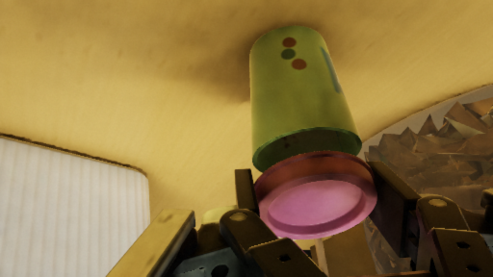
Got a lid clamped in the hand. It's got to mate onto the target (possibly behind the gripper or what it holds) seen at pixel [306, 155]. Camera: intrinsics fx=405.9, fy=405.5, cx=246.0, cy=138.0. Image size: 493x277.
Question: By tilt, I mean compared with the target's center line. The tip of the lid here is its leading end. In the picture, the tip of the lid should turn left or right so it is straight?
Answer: right
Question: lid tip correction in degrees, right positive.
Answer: 2
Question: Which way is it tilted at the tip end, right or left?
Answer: left
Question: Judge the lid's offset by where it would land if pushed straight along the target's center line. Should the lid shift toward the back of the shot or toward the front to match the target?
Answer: Toward the front
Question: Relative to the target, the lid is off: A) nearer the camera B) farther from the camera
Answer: B
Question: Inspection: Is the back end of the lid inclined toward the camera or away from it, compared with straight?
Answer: The back end is inclined 12° toward the camera.
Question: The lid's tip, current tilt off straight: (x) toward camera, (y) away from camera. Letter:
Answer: y
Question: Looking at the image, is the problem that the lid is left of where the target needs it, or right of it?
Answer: It's left of it.
